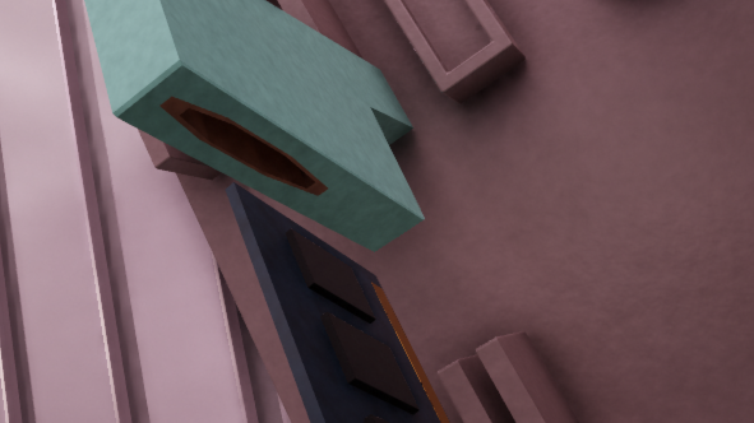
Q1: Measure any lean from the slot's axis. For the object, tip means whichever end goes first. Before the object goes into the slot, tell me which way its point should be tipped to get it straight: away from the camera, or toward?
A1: Toward
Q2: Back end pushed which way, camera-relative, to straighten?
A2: Away from the camera.
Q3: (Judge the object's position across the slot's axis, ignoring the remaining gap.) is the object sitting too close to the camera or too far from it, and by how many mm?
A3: too close to the camera, 7 mm
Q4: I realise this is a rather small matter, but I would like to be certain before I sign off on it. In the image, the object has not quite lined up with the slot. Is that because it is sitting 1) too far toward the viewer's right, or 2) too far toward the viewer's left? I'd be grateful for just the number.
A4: 1
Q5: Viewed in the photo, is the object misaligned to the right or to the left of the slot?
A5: Right
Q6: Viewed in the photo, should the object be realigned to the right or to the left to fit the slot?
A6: Left
